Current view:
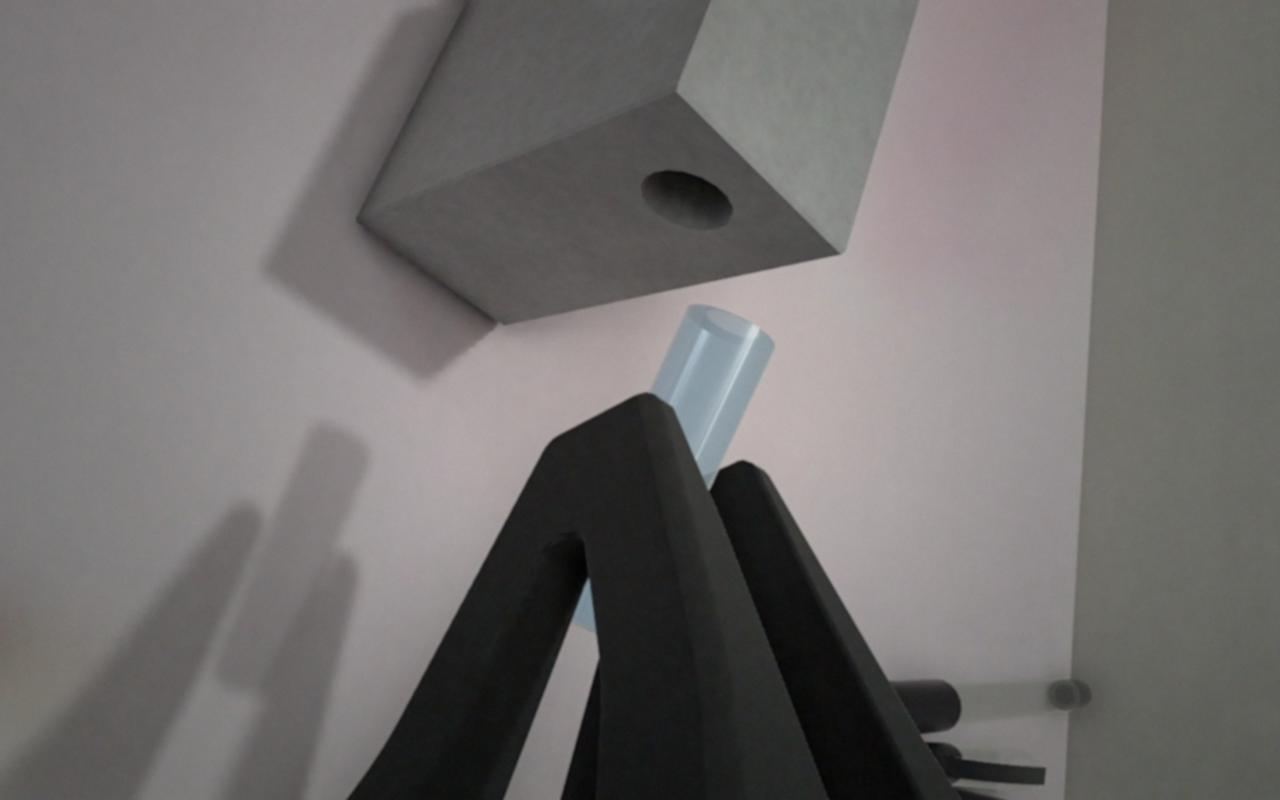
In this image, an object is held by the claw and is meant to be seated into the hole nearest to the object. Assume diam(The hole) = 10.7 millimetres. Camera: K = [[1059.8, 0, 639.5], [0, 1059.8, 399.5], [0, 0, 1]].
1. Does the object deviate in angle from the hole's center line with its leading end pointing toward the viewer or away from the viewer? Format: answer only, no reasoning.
toward

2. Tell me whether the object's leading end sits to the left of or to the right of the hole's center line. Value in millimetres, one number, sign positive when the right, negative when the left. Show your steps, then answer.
Leading end at x=732, y=324, hole at x=686, y=201
Gap along the axis ≈ 13.6 mm
Pushed straight in, it lands at x=768, y=216
Its miss has a component of 81.9 px to the right
Scale that way ≈ 9.2 px/mm
Offset = 81.9 / 9.2 = 8.9 mm
Final answer: 8.9
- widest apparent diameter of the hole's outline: 96 px
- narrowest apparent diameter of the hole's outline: 53 px
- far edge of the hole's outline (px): x=679, y=225
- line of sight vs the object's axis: 73°
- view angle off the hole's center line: 57°
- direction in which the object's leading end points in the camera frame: [0.42, -0.89, 0.20]
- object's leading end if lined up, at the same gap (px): x=648, y=305
